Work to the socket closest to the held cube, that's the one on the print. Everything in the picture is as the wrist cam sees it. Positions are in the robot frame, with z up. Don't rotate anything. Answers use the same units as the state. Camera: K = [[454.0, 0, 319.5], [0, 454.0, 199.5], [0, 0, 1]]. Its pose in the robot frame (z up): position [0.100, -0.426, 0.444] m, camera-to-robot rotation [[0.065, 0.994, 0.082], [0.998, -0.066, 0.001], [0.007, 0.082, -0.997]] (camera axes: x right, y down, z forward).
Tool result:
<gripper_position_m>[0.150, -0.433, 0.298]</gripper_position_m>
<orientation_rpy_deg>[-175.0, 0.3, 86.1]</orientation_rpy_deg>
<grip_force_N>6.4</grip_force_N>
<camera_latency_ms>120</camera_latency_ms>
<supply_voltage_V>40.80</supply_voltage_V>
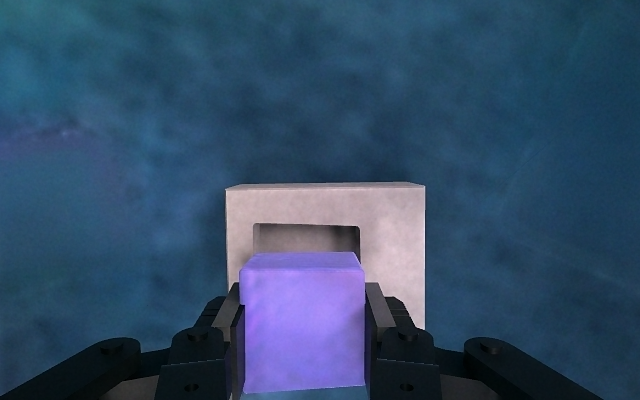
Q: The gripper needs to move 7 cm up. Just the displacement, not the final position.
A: [0.000, 0.000, 0.070]
